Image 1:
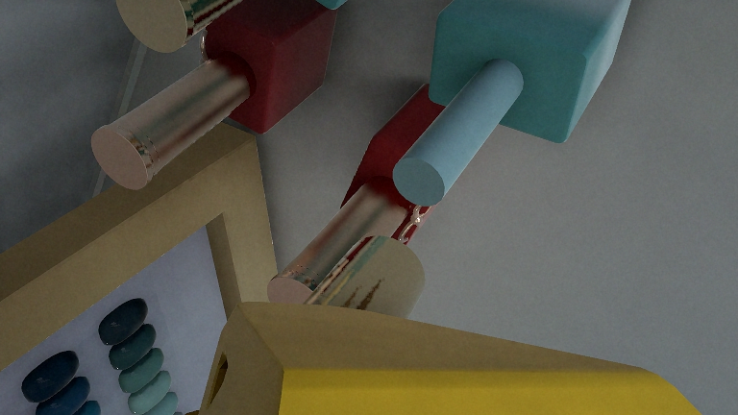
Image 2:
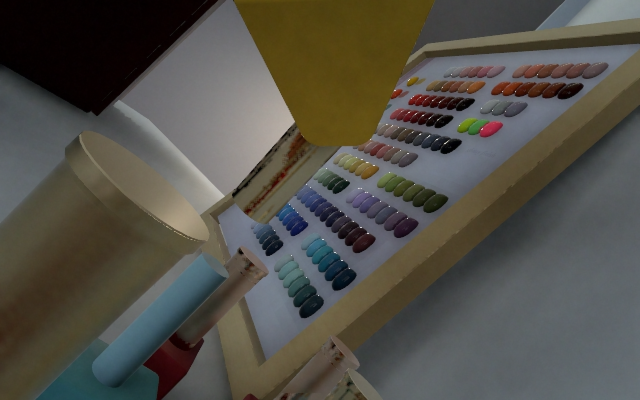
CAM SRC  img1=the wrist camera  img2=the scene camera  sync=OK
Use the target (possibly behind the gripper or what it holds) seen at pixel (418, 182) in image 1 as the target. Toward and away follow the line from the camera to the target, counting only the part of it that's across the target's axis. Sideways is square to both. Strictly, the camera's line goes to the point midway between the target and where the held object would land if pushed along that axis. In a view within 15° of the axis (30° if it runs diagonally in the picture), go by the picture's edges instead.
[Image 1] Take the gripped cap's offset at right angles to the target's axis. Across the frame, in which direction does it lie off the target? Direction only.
right
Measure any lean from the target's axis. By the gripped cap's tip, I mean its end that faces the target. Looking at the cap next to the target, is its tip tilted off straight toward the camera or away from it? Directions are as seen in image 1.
Its tip is tilted off away from the camera.
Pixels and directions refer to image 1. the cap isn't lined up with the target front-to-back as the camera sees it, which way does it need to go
forward, toward the camera
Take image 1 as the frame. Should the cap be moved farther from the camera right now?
No
